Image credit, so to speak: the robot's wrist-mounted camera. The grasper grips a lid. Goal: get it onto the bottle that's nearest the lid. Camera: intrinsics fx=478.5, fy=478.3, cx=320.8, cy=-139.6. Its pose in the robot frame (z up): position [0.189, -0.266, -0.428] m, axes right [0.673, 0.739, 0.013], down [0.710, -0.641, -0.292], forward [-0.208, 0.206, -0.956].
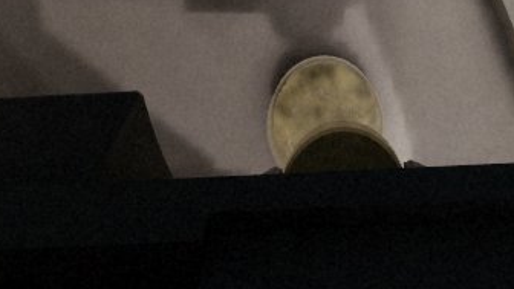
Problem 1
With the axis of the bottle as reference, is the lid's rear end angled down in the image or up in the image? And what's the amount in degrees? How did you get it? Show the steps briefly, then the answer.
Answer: Leading end at (343, 189)
10 mm back along its center line: (345, 202)
If it were straight, that would be at (345, 202)
The difference has a component of 0.4 px up in the image
At about 4.2 px/mm, that's 0.4 / 4.2 = 0.1 mm
Its rear end leans asin(0.1 / 10) = 1° that way, so its leading end points down in the image
Answer: 1° up
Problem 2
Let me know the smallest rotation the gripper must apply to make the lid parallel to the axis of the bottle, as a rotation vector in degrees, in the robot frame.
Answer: [0, 1, 0]
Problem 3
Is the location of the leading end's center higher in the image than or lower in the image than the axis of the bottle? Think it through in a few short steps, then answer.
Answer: Leading end at (343, 189), bottle at (327, 139)
Gap along the axis ≈ 28.8 mm
Pushed straight on, it lands at (339, 159)
Its miss has a component of 20.6 px down in the image
Scale that way ≈ 3.17 px/mm
Offset = 20.6 / 3.17 = 6.5 mm
Answer: lower
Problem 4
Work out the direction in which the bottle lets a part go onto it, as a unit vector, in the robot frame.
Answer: [0.00, 0.00, -1.00]
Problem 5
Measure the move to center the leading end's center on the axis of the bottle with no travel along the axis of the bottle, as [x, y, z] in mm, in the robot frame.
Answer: [-7.6, 1.3, 0.0]
